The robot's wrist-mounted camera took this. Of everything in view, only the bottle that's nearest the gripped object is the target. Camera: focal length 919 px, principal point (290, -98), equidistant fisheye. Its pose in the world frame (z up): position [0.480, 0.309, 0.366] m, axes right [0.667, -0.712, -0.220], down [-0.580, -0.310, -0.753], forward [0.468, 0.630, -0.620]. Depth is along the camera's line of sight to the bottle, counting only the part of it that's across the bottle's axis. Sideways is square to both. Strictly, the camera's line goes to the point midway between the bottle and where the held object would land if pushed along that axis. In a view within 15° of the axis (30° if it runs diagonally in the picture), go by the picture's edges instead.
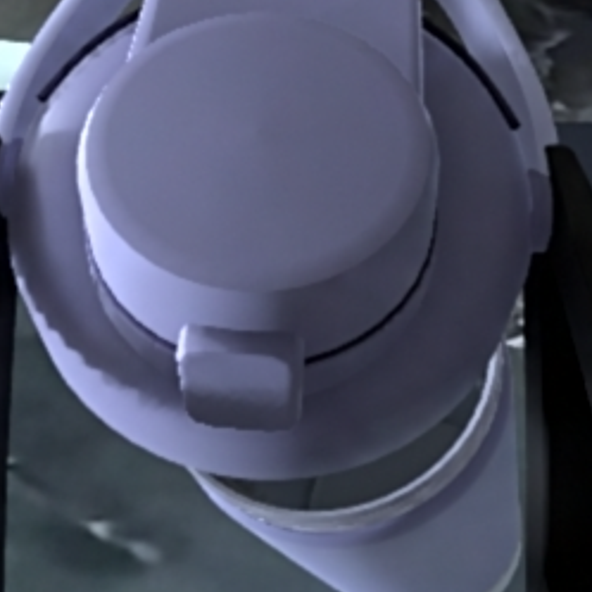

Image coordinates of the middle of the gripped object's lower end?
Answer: (272, 250)
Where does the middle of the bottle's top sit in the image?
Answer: (320, 351)
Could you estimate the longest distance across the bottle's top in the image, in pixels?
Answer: 357 px
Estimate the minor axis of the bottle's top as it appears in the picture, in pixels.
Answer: 313 px
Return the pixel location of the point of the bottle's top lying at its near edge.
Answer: (403, 501)
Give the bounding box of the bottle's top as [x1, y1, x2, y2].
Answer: [152, 202, 501, 521]
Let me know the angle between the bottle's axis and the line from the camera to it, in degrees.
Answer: 25 degrees
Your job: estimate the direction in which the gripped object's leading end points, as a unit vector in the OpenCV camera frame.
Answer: [0.00, 0.77, 0.64]
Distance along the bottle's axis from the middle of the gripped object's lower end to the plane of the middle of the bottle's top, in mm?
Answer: 40 mm
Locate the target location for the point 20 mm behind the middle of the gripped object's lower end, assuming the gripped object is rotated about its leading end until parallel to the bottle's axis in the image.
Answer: (235, 178)
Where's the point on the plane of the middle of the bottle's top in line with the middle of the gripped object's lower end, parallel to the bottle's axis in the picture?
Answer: (324, 351)
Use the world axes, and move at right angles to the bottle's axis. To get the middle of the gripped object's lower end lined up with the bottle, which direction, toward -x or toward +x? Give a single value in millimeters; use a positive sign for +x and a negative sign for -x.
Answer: -1
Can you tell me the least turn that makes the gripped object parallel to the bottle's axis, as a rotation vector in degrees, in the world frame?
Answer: [-9, -9, 0]
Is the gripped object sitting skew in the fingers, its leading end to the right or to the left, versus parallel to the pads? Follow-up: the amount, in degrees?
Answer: Right, 1 degree
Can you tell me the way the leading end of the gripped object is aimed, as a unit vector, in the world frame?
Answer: [-0.15, 0.16, -0.98]
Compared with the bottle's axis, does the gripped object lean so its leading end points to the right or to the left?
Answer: Left
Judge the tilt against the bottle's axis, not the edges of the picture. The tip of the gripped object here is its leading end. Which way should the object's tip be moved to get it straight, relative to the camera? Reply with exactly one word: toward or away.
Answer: toward
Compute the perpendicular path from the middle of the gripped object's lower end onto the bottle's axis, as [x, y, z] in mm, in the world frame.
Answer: [-0.5, 0.5, 0.0]
